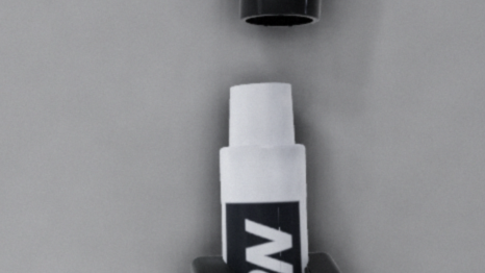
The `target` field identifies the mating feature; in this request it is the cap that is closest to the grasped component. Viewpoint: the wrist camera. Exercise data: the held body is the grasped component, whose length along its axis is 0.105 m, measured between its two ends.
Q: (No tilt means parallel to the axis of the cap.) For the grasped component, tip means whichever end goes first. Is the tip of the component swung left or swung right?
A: It's swung left.

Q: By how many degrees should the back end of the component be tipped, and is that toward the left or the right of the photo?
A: 4°, toward the left.

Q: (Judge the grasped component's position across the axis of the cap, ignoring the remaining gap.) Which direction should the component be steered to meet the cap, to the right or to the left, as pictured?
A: It should be steered to the right.
